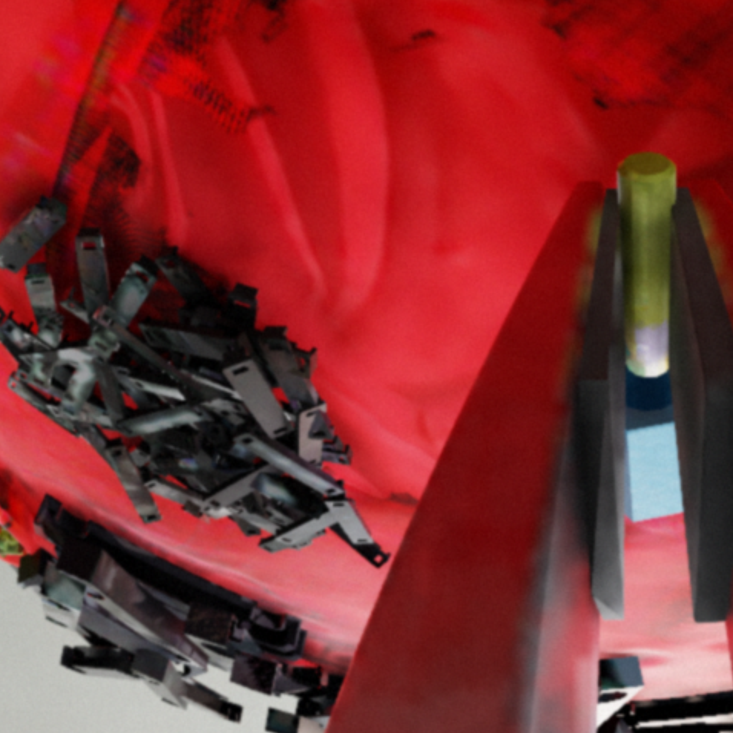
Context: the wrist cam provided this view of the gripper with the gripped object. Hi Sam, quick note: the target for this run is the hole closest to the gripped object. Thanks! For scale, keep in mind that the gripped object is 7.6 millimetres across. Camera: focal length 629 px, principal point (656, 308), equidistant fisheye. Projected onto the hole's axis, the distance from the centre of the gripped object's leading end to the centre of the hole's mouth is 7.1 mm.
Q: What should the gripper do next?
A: It's lined up and straight, so guide it straight in.

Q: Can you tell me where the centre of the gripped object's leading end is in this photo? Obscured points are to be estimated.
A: (648, 362)

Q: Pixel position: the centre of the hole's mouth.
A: (647, 381)

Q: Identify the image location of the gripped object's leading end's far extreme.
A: (648, 346)

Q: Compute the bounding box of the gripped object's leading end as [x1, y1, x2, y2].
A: [626, 346, 671, 380]

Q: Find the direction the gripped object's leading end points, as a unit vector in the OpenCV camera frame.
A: [0.00, 0.74, 0.68]

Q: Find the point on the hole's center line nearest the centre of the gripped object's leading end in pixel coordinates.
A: (647, 354)

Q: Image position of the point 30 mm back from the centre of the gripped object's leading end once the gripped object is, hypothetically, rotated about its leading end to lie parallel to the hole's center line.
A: (647, 212)
